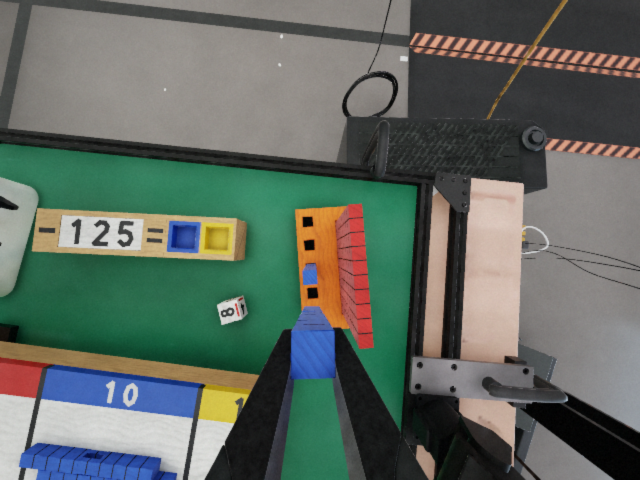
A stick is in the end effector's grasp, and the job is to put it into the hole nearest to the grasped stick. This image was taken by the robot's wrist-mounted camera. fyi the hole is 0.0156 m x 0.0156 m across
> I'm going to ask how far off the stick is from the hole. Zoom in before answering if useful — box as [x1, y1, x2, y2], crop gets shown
[250, 250, 350, 350]
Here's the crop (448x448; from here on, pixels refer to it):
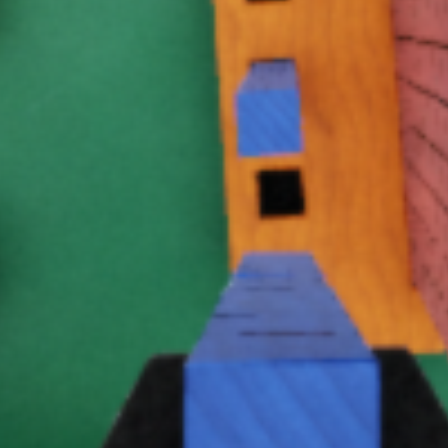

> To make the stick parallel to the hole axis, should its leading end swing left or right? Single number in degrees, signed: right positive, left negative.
1

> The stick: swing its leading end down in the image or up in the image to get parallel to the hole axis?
Up

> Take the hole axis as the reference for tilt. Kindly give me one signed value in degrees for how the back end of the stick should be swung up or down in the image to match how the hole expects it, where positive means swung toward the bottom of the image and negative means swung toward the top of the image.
+10°

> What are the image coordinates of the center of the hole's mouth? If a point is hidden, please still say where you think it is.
[280, 193]

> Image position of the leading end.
[277, 286]

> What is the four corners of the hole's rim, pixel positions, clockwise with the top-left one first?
[254, 170], [303, 166], [306, 215], [257, 219]

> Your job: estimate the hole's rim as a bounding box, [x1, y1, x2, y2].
[254, 166, 306, 219]

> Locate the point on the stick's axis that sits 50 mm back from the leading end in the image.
[278, 315]

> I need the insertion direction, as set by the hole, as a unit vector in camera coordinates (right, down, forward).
[-0.03, 0.06, 1.00]

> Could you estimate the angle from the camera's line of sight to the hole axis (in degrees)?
10°

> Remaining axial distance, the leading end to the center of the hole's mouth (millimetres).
Can't tell exactly from nearly end-on: about 99 to 133 mm. A look from the side would help.

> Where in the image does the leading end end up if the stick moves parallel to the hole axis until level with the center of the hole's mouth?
[280, 184]
